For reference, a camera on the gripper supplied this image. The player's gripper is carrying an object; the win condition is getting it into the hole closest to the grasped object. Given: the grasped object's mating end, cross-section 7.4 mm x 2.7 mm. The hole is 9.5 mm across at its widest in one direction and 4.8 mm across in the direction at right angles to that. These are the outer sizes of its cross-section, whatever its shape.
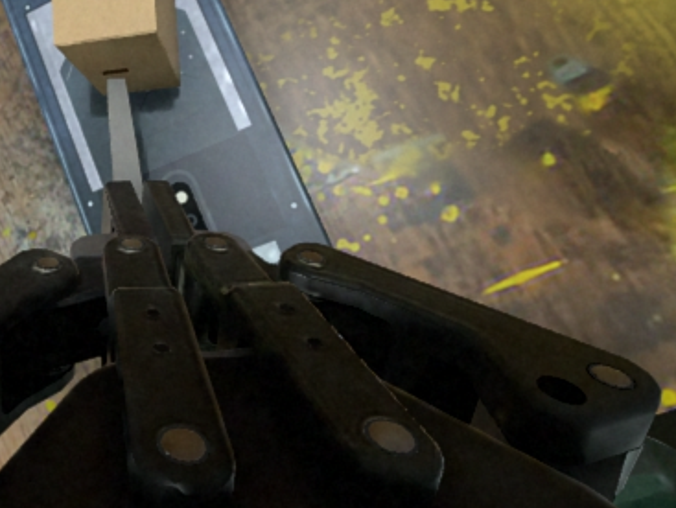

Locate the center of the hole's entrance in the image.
(114, 71)
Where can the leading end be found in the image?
(115, 80)
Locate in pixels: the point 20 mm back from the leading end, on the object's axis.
(121, 130)
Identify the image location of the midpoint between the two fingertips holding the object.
(133, 212)
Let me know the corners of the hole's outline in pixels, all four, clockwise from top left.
(99, 71), (126, 68), (129, 71), (102, 75)
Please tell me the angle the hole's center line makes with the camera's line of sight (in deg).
73
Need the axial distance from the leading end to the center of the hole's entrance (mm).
4.9
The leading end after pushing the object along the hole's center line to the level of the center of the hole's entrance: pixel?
(115, 66)
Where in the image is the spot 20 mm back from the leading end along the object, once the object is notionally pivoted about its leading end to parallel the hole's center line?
(119, 140)
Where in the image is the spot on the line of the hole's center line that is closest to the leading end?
(115, 85)
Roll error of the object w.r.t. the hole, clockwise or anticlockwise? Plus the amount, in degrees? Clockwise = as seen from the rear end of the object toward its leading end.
Unclear from this view: somewhere between 57° clockwise and 19° clockwise. A closer look or another angle would help.
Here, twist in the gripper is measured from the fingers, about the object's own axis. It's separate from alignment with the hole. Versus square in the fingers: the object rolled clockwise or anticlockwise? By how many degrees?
Can't tell exactly from this view: probably between 10° clockwise and 28° anticlockwise. A closer look or another angle would help.
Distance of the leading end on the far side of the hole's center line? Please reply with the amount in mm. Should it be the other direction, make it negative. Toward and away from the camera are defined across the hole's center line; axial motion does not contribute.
-6.4
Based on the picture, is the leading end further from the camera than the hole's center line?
no
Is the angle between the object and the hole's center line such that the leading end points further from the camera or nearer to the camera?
further
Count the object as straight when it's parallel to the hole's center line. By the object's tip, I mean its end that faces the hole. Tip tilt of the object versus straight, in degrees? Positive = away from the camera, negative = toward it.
+23°
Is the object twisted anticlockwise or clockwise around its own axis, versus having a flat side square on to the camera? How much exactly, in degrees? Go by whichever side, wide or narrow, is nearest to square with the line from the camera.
Can't tell exactly from this view: somewhere between 37° clockwise and 2° anticlockwise. A closer look or another angle would help.
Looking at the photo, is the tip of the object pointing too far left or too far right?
It's pointing too far left.
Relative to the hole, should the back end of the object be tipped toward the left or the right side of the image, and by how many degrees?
Toward the left side, 3 degrees
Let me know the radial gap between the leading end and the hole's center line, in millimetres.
6.4
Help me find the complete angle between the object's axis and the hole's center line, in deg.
23
